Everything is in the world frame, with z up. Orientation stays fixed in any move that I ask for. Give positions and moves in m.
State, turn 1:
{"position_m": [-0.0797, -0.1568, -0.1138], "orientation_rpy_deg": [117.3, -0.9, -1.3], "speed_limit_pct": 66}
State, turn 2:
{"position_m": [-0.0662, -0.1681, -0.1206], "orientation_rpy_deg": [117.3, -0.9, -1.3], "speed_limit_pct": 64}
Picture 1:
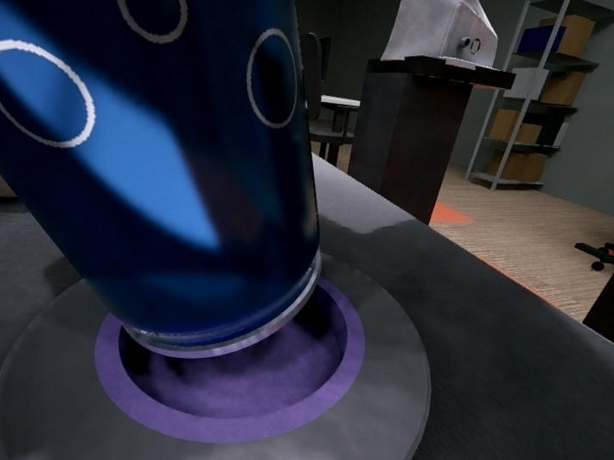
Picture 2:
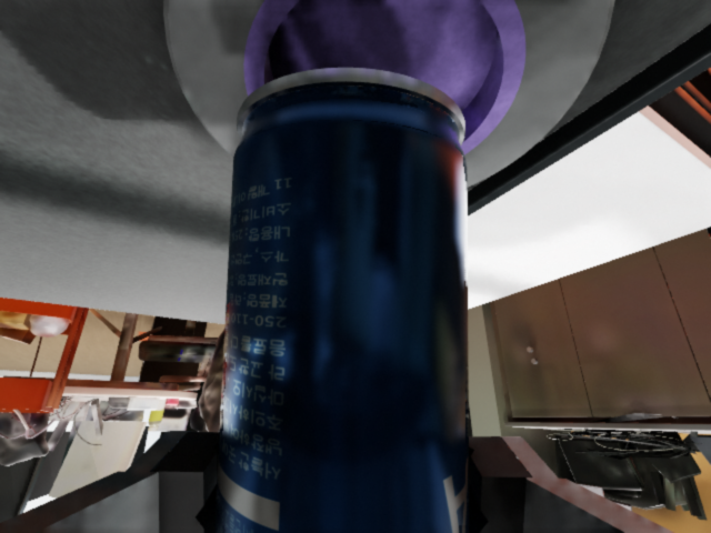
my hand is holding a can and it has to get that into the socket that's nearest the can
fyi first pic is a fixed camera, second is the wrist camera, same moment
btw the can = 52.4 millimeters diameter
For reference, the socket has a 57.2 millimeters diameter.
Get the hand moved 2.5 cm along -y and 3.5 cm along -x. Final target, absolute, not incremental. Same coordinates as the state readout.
[-0.1012, -0.1931, -0.1206]
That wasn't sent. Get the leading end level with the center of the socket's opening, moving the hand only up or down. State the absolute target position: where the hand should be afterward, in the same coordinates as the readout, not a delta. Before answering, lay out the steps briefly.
Now at [-0.0662, -0.1681, -0.1206]
Move by [0.0000, 0.0000, -0.0113]
x: -0.0662 + 0.0000 = -0.0662
y: -0.1681 + 0.0000 = -0.1681
z: -0.1206 - 0.0113 = -0.1319
Answer: [-0.0662, -0.1681, -0.1319]
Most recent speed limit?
64%
